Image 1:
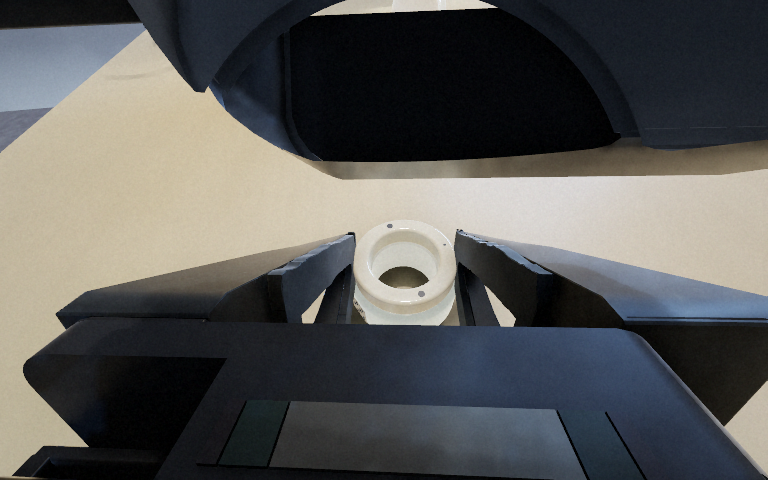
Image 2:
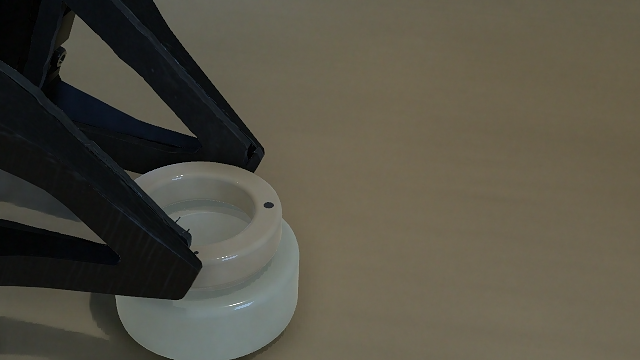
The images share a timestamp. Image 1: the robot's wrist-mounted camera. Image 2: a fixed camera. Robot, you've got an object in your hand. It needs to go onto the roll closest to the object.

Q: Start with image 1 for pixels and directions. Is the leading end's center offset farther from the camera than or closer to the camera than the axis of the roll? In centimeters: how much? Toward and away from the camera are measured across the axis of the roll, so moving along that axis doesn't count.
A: 0.18 cm closer
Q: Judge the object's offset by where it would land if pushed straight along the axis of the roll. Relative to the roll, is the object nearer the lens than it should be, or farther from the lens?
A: Nearer
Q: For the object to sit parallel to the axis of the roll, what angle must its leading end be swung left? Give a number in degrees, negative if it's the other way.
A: 1
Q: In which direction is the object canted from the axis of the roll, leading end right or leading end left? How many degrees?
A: 1° right
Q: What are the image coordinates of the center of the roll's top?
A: (404, 269)
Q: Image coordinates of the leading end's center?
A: (404, 269)
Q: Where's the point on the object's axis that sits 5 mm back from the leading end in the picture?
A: (404, 261)
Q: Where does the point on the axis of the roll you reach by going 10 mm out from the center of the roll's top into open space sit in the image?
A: (404, 254)
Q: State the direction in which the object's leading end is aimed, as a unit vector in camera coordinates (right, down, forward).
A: [0.05, 0.63, 0.78]
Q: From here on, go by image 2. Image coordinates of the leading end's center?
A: (198, 235)
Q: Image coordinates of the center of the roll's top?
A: (206, 245)
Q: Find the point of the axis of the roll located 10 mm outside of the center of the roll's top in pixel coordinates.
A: (204, 212)
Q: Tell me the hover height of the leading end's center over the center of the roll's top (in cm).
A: 0.28
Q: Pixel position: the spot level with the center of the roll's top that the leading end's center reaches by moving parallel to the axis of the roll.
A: (198, 244)
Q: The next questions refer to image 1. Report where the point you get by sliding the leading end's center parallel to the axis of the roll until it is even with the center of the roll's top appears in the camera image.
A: (404, 273)
